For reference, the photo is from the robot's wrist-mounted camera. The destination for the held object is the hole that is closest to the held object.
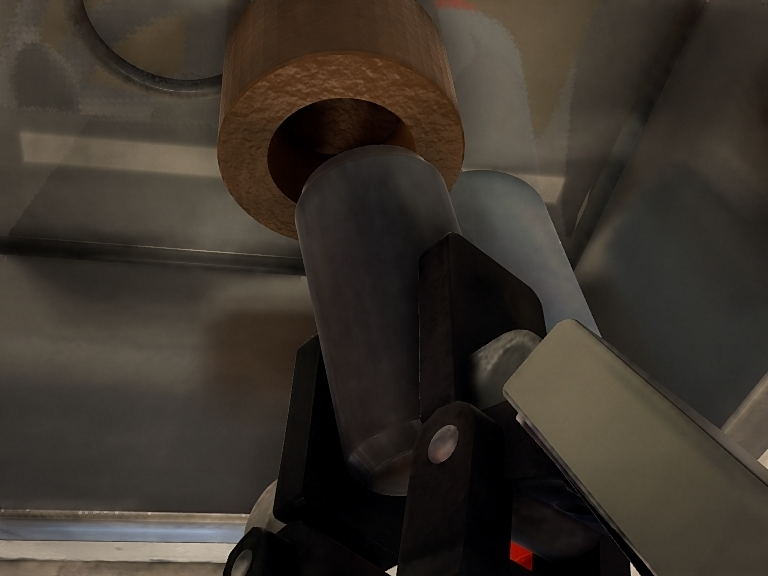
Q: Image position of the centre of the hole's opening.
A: (342, 159)

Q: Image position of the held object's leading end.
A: (366, 188)

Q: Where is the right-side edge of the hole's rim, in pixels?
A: (416, 154)

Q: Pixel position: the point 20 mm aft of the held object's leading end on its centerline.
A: (390, 279)

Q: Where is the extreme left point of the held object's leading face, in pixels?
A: (299, 201)

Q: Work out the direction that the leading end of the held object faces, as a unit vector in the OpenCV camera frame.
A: [-0.21, -0.83, 0.51]

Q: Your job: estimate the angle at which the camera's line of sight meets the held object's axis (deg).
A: 53°

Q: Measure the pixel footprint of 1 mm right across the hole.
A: 5.2

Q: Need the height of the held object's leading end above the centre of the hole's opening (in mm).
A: 10.6 mm

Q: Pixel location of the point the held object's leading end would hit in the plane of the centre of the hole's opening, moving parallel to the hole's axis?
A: (362, 151)

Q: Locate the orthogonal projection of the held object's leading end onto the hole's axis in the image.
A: (345, 197)

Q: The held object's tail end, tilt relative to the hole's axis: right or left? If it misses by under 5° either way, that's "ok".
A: Right

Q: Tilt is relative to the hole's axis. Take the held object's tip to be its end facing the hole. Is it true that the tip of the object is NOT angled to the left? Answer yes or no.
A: no

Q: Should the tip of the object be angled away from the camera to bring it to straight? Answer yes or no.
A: yes

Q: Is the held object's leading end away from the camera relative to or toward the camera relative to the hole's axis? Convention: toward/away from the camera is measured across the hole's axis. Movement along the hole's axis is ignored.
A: Toward

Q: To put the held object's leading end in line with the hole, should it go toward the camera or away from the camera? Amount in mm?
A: Away, 1.7 mm

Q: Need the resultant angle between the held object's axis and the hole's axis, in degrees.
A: 13°
